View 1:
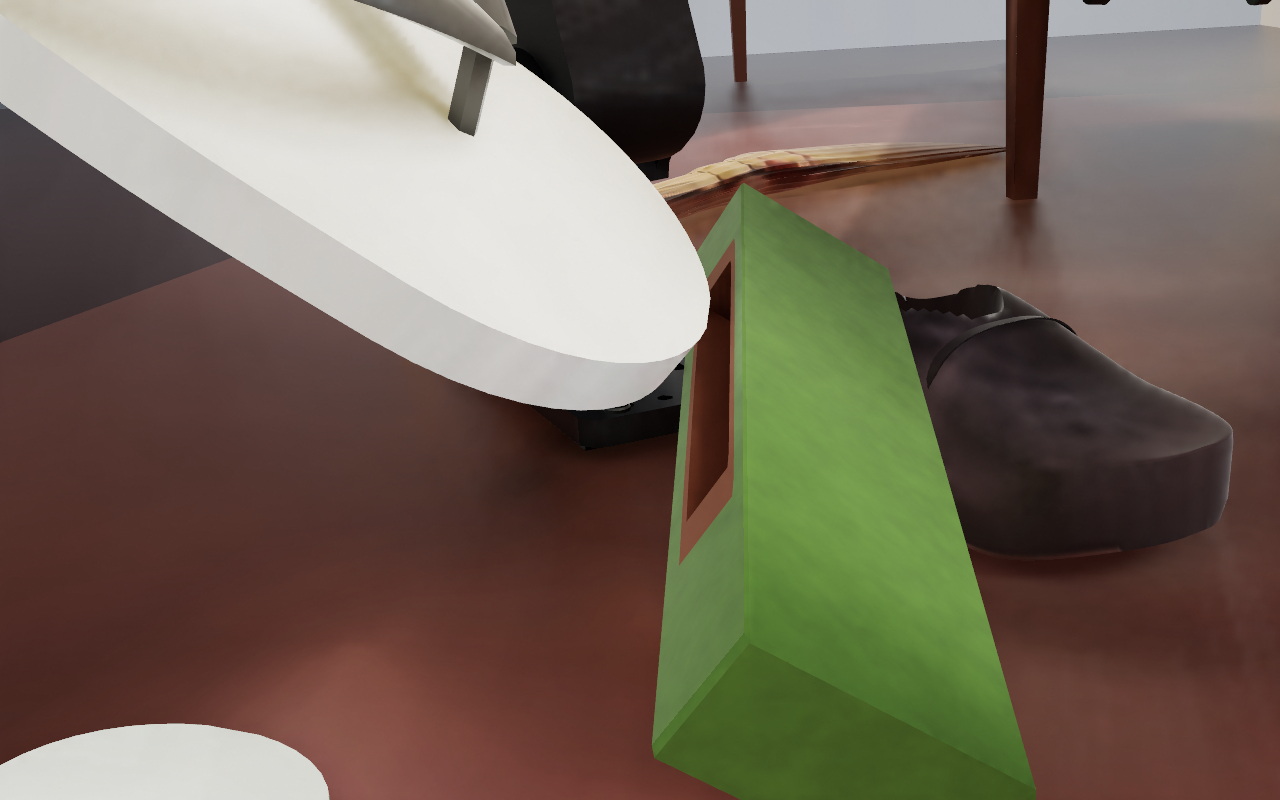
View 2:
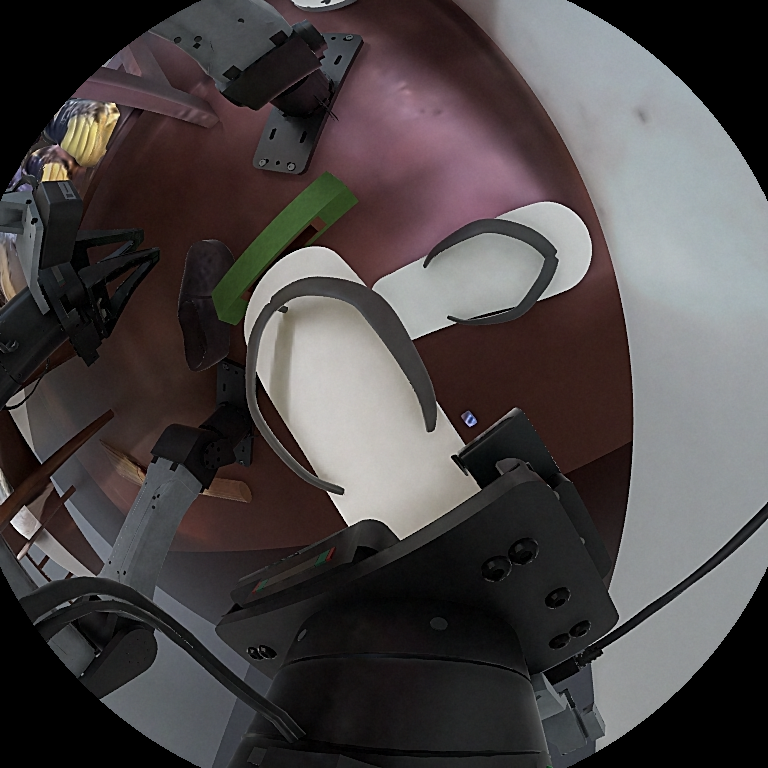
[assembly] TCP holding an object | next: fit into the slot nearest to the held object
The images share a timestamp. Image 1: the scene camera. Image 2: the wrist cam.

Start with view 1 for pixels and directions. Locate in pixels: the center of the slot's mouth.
(711,371)
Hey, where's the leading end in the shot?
(692,330)
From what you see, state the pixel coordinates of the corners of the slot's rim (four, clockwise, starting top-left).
(731,258), (728,465), (685,524), (699,305)
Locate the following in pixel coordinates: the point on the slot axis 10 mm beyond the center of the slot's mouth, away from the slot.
(664,345)
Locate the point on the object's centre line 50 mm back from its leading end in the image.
(461,182)
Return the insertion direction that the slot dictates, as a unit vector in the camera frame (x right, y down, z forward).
[0.86, 0.47, 0.19]
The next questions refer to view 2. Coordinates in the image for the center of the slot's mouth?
(281,260)
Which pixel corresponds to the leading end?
(275,271)
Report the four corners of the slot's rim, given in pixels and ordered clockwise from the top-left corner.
(310,224), (318,231), (256,295), (246,290)
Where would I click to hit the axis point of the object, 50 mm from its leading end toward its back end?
(293,304)
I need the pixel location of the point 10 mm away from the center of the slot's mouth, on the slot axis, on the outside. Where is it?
(285,266)
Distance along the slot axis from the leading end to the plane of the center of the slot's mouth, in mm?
5.2 mm
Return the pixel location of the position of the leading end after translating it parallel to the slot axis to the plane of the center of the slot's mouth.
(273,267)
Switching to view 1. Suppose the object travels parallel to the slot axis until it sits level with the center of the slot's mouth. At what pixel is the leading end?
(715,343)
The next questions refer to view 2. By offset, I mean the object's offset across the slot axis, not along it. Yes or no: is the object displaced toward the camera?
No
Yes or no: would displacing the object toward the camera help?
Yes
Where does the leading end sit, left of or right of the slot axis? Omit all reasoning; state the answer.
left
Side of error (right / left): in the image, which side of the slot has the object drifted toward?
Left
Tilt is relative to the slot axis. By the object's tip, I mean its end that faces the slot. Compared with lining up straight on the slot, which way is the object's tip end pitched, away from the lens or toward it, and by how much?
Away from the lens, 4.6°
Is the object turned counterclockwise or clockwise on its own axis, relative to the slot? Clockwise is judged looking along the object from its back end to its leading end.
clockwise
